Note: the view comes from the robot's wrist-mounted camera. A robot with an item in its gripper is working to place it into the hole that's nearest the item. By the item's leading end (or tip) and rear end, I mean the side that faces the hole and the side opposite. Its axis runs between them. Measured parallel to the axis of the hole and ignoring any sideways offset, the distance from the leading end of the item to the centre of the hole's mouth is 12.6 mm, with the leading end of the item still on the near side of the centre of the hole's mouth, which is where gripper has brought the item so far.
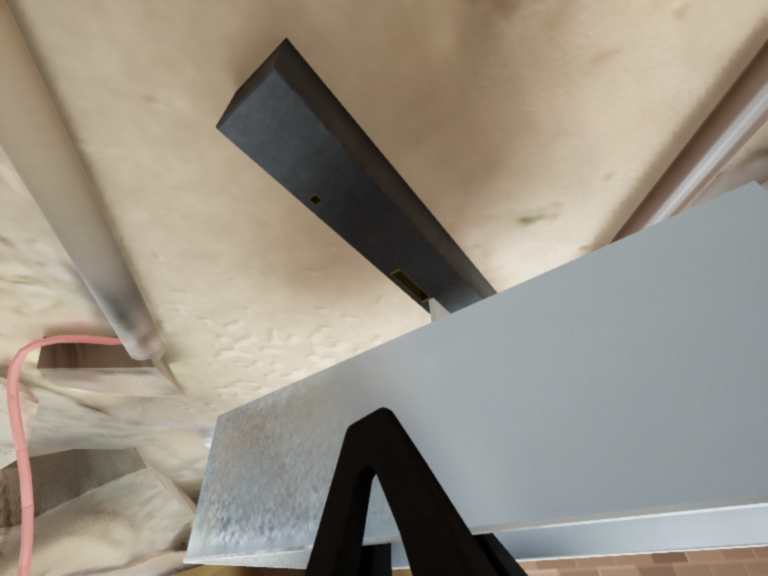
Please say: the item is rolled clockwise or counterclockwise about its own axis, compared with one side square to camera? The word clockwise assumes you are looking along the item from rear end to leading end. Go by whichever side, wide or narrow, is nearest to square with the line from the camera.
counterclockwise
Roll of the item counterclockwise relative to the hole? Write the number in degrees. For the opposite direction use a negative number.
0
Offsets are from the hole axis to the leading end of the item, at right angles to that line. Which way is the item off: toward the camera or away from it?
Away from the camera, 7 mm.
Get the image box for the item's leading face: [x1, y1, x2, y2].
[428, 297, 458, 322]
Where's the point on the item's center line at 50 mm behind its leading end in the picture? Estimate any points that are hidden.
(462, 413)
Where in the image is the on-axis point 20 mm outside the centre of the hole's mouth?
(415, 319)
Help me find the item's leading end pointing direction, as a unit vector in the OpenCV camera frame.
[-0.03, -0.76, 0.65]
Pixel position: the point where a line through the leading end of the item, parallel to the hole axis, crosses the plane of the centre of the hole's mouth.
(440, 291)
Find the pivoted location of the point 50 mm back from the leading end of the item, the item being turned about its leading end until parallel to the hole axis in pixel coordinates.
(464, 413)
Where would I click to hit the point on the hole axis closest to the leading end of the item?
(414, 306)
